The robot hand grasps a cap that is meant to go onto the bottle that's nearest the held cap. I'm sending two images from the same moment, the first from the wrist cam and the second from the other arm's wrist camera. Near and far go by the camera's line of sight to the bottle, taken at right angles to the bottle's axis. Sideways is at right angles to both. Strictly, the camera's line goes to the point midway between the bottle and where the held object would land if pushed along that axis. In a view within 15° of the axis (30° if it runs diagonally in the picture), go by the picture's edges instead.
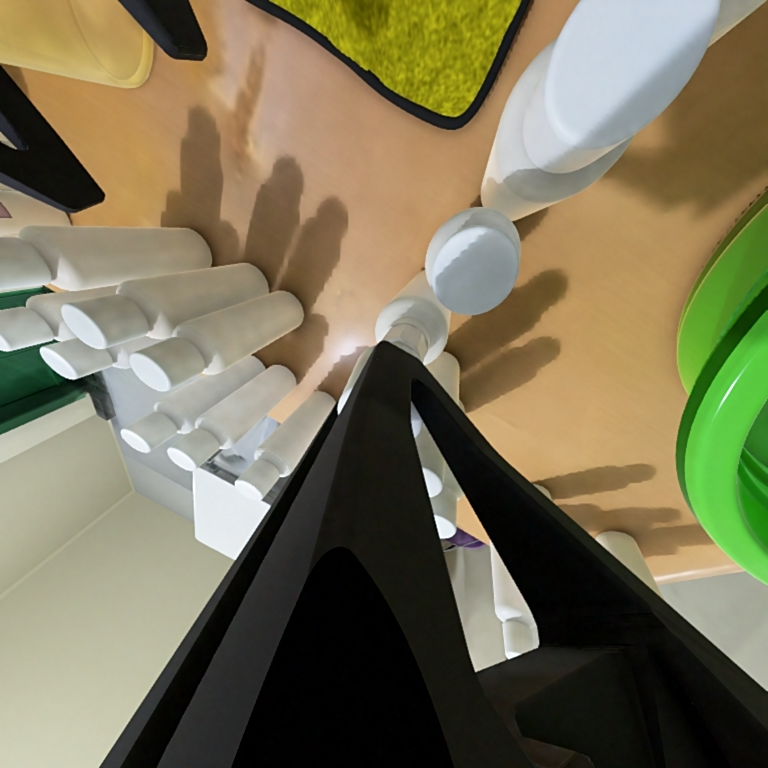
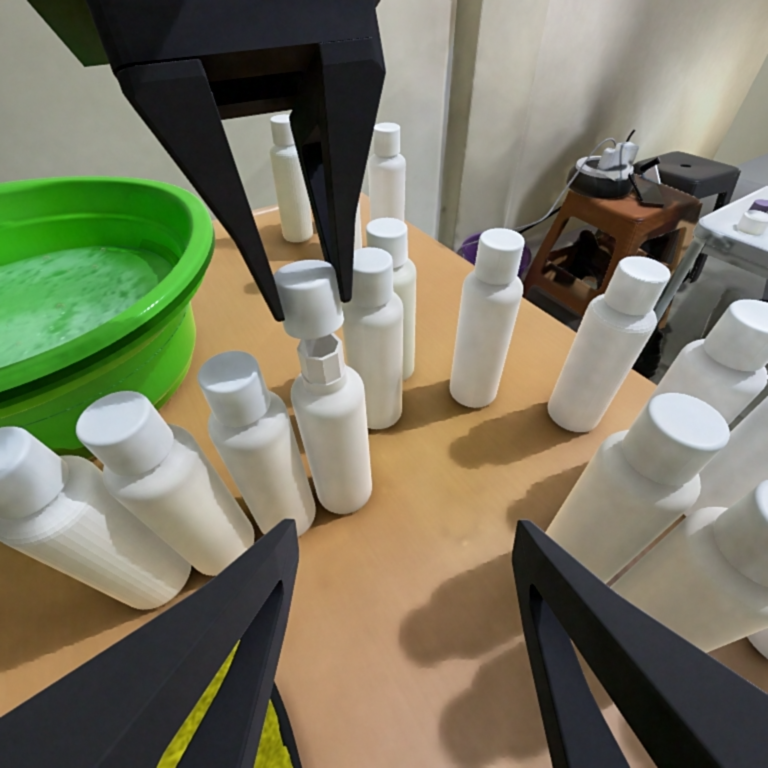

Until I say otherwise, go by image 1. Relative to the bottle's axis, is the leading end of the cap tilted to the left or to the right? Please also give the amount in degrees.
7° left

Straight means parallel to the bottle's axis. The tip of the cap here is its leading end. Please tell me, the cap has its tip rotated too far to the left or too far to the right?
Too far to the left.

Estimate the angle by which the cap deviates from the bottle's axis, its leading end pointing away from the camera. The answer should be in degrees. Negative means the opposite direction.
-1

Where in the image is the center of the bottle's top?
(397, 360)

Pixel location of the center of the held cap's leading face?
(390, 374)

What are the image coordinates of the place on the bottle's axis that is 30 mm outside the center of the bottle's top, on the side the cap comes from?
(375, 405)

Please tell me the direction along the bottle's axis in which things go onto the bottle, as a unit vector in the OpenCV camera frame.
[0.26, -0.52, 0.81]

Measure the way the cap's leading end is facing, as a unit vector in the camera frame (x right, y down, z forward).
[0.16, -0.59, 0.79]

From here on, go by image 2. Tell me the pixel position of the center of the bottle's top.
(319, 345)

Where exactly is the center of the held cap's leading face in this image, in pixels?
(314, 323)

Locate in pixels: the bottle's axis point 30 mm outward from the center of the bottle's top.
(309, 287)

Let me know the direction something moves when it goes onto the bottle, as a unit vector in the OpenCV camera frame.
[0.02, 0.69, 0.73]

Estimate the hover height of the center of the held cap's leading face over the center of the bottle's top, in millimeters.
12.5

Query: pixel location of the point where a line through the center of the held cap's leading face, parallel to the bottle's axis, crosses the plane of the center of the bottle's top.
(318, 345)

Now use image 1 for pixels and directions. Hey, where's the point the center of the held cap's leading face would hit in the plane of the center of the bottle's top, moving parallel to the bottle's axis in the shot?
(398, 359)

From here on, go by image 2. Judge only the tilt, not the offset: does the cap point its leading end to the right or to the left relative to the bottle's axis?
Right

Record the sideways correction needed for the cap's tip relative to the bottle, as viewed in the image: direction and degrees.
Left, 2°
